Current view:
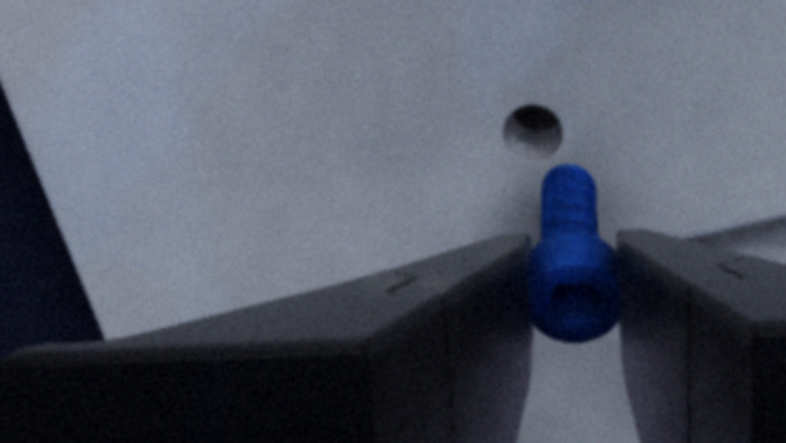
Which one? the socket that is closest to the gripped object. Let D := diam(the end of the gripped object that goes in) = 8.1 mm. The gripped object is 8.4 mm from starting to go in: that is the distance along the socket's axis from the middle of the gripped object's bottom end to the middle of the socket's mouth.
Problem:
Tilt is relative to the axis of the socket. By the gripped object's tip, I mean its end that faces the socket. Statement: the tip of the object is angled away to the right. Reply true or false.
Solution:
false
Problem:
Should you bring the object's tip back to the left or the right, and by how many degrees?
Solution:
The right, 5°
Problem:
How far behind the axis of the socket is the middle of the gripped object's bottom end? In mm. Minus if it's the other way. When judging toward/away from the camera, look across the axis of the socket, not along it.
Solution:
4.2
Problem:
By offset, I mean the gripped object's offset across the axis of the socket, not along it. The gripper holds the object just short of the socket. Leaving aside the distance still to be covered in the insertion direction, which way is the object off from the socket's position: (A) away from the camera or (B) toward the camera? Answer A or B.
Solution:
A
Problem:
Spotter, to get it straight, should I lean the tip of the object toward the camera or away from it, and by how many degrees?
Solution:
Away from the camera, 9°
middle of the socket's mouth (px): [532, 134]
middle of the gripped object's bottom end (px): [568, 186]
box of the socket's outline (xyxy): [503, 105, 561, 161]
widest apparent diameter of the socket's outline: 59 px
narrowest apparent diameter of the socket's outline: 55 px
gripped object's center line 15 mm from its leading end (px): [572, 245]
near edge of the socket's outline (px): [536, 106]
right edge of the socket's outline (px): [561, 138]
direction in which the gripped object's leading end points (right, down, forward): [-0.08, -0.44, 0.89]
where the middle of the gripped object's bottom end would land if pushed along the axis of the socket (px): [570, 165]
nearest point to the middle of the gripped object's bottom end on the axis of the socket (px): [528, 153]
